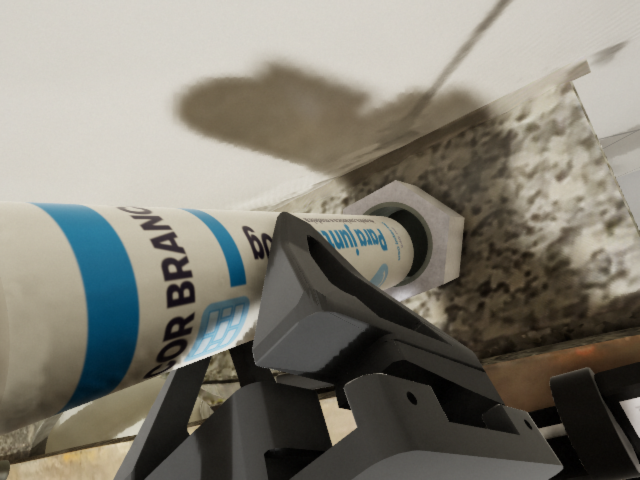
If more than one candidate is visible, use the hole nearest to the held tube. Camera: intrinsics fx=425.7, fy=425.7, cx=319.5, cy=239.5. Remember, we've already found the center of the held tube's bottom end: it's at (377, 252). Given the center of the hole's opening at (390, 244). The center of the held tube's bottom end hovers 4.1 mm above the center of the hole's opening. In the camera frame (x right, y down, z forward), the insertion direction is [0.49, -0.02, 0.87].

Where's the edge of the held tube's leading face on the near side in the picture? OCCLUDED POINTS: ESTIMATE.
(413, 248)

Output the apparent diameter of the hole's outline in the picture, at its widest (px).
76 px

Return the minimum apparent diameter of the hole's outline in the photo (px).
72 px

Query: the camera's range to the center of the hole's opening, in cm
28.0 cm

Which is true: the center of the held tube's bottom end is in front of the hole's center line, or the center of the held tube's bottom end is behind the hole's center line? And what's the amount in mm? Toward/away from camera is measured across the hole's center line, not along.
Behind, 7 mm

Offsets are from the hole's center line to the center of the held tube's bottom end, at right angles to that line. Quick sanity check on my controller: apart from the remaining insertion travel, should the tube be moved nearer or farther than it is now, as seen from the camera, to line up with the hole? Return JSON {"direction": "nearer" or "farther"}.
{"direction": "nearer"}

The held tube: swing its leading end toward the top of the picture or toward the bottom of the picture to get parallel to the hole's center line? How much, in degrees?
Down, 1°

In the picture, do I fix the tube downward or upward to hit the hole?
Fix it upward in the picture.

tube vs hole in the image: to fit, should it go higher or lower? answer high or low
high

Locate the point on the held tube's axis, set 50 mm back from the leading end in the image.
(343, 258)

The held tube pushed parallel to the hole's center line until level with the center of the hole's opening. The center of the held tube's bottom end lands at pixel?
(380, 252)

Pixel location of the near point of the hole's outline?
(427, 240)
